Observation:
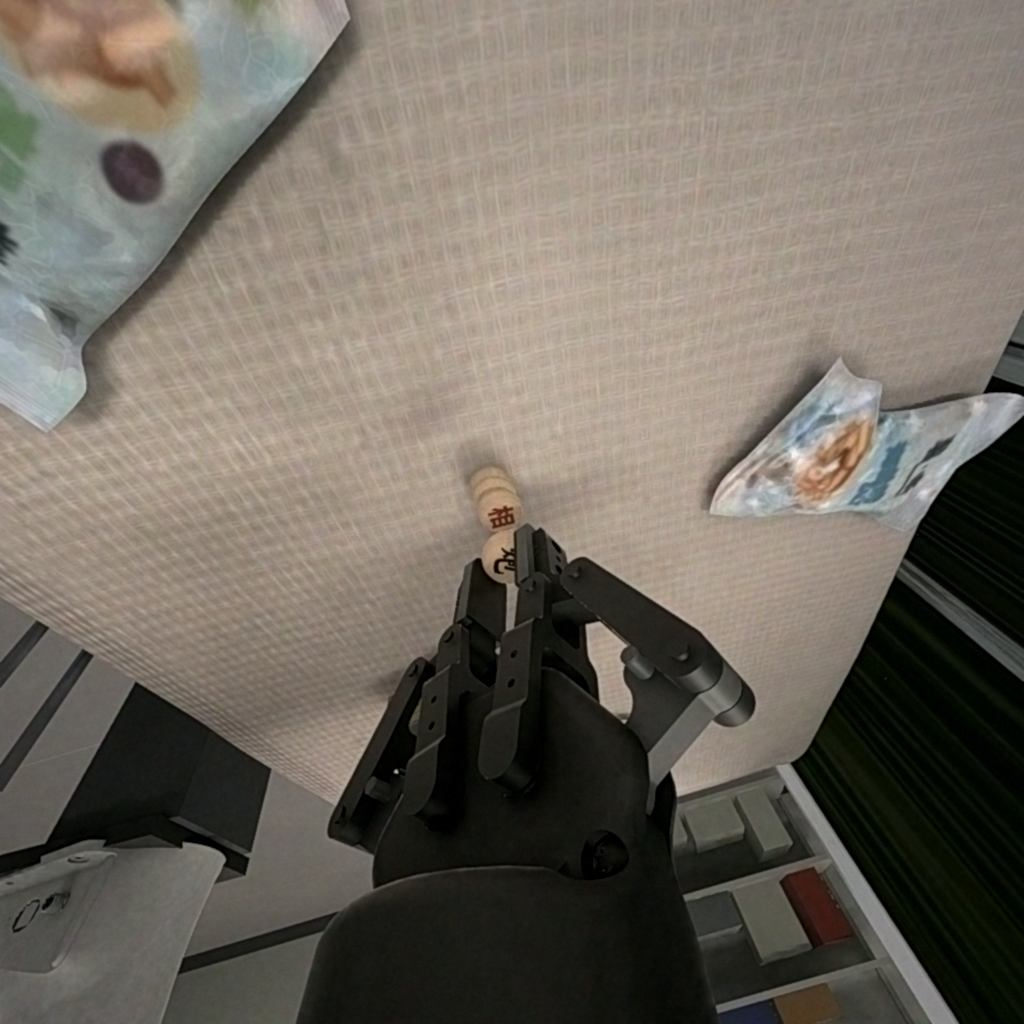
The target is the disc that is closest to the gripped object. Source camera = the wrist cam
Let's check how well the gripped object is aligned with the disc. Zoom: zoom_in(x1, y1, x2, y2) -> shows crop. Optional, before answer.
zoom_in(450, 450, 590, 590)
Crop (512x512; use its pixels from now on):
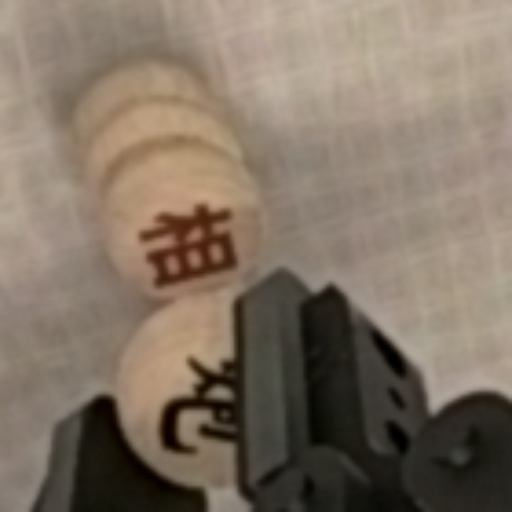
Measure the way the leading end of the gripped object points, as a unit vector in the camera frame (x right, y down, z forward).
[0.07, -0.47, 0.88]
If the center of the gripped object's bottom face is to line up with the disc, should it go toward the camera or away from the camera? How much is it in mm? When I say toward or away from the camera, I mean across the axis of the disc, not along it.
Away, 7.1 mm
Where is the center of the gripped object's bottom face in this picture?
[219, 368]
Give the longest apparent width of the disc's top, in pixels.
157 px
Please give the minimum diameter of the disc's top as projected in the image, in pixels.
121 px
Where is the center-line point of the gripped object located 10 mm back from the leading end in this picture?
[213, 412]
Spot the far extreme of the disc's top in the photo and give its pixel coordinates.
[204, 301]
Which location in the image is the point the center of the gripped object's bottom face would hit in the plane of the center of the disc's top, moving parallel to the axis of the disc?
[178, 206]
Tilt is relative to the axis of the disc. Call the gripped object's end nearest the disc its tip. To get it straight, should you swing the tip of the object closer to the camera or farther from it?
closer
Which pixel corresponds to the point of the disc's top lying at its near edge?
[174, 181]
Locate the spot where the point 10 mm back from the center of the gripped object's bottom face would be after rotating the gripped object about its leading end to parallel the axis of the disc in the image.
[233, 423]
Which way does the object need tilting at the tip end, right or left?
Left
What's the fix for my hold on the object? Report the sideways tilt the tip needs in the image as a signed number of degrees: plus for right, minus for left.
-11.9°
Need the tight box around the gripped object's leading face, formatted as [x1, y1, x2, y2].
[128, 288, 311, 443]
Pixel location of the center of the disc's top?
[189, 243]
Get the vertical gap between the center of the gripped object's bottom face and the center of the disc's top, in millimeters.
34.6 mm
